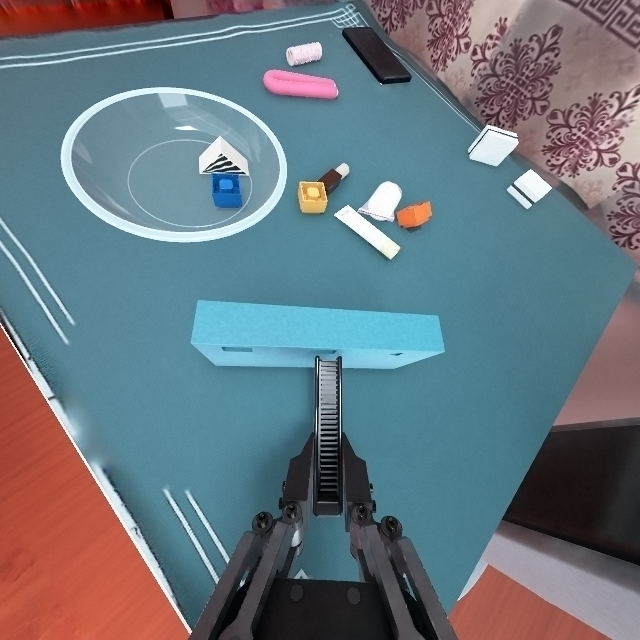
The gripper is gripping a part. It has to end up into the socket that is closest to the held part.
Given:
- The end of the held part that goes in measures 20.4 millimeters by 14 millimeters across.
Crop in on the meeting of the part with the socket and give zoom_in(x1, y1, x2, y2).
zoom_in(250, 340, 380, 470)
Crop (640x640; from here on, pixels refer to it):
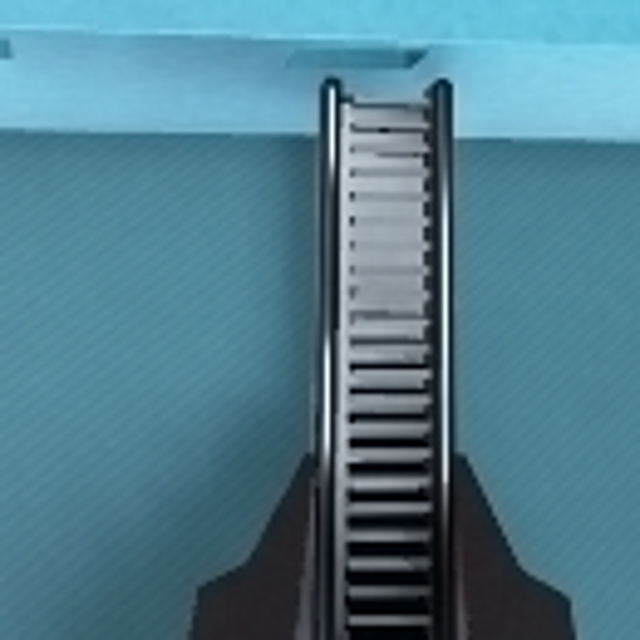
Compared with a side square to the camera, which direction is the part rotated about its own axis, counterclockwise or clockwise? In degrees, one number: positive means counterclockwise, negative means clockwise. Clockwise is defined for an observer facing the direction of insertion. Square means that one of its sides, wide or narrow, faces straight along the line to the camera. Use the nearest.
-5
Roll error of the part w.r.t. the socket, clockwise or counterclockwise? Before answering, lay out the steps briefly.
Across its leading end, its midline runs from (320, 79) to (448, 82)
Matched to the socket, that would run from (321, 78) to (446, 83)
So it's rolled about 8° counterclockwise
=> Counterclockwise
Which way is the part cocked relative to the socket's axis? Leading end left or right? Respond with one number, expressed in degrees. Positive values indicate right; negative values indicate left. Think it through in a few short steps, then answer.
Leading end at (384, 81)
50 mm back along its center line: (382, 417)
If it were straight, that would be at (393, 421)
The difference has a component of 11.0 px left
At about 6.78 px/mm, that's 11.0 / 6.78 = 1.6 mm
Its back end leans asin(1.6 / 50) = 2° that way, so its leading end points right
=> 2
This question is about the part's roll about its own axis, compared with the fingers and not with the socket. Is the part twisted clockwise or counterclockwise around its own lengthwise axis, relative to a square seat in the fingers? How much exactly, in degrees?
Clockwise, 6 degrees
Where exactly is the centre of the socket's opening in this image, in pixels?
(354, 59)
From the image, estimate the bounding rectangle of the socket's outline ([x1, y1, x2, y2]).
[282, 47, 430, 70]
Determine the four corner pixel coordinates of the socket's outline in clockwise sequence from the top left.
(297, 47), (430, 51), (407, 70), (282, 67)
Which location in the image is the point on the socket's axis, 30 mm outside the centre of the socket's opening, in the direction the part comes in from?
(358, 253)
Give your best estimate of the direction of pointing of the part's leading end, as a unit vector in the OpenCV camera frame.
[0.01, -0.97, 0.25]
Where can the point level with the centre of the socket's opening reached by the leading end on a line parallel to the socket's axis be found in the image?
(383, 59)
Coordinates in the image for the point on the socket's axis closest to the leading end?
(355, 81)
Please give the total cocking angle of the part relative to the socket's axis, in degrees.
6 degrees
